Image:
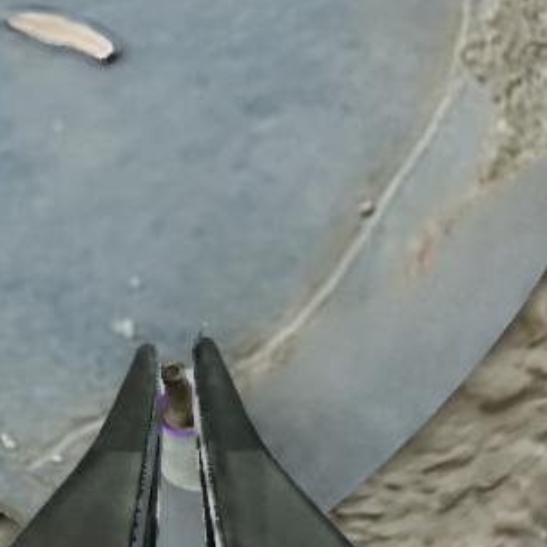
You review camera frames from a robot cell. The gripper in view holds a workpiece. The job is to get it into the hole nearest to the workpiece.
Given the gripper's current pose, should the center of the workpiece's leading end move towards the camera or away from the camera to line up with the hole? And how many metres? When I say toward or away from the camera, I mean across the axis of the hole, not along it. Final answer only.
away, 0.0083 m
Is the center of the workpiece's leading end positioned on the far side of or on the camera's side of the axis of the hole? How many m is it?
camera's side, 0.0083 m
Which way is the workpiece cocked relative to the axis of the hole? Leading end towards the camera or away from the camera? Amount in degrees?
towards, 0.1°
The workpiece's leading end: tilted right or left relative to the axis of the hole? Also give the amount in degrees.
left, 0.4°
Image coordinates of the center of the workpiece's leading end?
(184, 414)
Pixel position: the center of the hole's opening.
(183, 408)
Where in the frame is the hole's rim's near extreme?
(191, 431)
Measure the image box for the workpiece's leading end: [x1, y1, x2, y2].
[165, 397, 204, 431]
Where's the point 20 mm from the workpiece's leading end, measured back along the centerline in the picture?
(173, 374)
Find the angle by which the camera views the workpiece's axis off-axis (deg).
27.8°
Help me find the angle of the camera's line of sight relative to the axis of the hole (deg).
28.4°
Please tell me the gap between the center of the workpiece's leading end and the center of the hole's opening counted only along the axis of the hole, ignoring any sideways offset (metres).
0.0119 m
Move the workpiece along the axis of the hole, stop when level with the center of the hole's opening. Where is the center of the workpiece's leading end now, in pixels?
(190, 432)
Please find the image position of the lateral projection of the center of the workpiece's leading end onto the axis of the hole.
(177, 388)
